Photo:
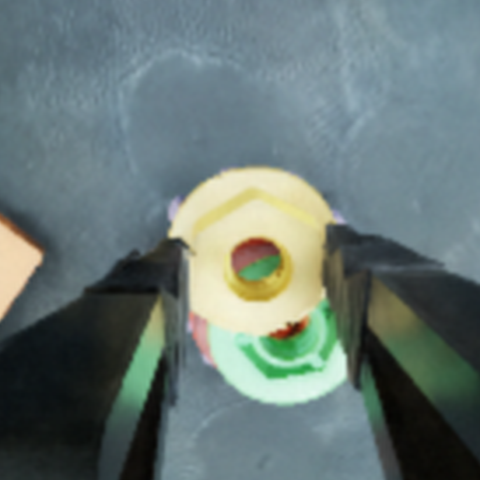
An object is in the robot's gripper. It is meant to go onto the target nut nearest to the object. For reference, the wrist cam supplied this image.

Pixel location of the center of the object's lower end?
(253, 250)
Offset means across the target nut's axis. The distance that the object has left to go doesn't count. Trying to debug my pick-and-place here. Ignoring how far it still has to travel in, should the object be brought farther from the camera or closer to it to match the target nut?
Farther
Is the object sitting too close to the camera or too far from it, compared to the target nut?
Too close
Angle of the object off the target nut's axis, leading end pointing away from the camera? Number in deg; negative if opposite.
0
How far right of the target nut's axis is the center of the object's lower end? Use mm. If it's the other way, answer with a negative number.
-2.4
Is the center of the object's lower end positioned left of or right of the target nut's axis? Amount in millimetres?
left, 2.4 mm
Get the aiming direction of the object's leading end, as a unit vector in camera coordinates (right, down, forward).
[0.01, -0.19, 0.98]
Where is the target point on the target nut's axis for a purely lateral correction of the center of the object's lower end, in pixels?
(292, 340)
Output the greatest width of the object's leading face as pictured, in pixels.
172 px
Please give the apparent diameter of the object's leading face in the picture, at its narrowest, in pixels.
164 px
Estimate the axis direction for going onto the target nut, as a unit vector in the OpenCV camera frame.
[0.00, -0.19, 0.98]
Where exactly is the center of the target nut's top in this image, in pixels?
(289, 333)
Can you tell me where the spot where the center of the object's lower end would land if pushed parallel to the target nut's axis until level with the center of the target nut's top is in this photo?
(252, 245)
